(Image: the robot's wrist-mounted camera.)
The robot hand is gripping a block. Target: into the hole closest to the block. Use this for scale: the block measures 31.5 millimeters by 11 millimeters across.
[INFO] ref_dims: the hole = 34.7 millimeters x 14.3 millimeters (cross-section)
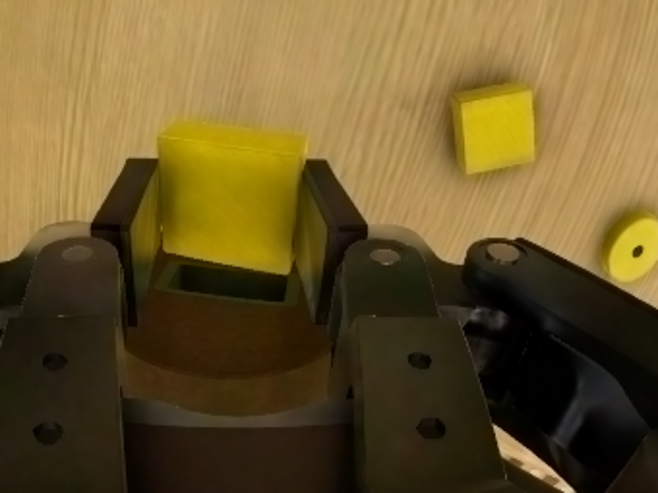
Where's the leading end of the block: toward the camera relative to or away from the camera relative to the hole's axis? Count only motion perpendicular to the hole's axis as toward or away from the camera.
Toward

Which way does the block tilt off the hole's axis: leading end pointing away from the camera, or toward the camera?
Away

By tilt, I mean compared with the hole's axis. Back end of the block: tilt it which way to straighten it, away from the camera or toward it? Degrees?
Away from the camera, 7°

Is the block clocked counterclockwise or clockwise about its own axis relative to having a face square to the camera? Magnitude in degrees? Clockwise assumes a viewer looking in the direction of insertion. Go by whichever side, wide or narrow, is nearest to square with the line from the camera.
Clockwise, 15°

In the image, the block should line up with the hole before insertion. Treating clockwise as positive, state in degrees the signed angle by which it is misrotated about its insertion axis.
+4°

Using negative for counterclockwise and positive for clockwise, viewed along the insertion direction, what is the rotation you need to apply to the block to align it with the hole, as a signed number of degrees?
-4°

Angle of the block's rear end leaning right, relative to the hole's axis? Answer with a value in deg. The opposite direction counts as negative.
1

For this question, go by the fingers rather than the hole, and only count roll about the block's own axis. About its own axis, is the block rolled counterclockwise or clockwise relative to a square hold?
Clockwise

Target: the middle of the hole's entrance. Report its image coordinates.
(228, 282)

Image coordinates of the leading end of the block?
(229, 252)

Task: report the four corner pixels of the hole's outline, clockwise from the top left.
(179, 263), (288, 275), (283, 302), (166, 288)

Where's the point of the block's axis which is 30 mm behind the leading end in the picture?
(232, 143)

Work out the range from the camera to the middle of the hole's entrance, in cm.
15.4 cm

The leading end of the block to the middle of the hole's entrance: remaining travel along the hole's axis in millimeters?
23.0 mm

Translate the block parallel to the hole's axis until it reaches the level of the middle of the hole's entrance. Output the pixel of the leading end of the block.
(228, 324)

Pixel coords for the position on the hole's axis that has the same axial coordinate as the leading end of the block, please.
(229, 216)

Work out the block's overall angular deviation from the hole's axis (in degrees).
7°
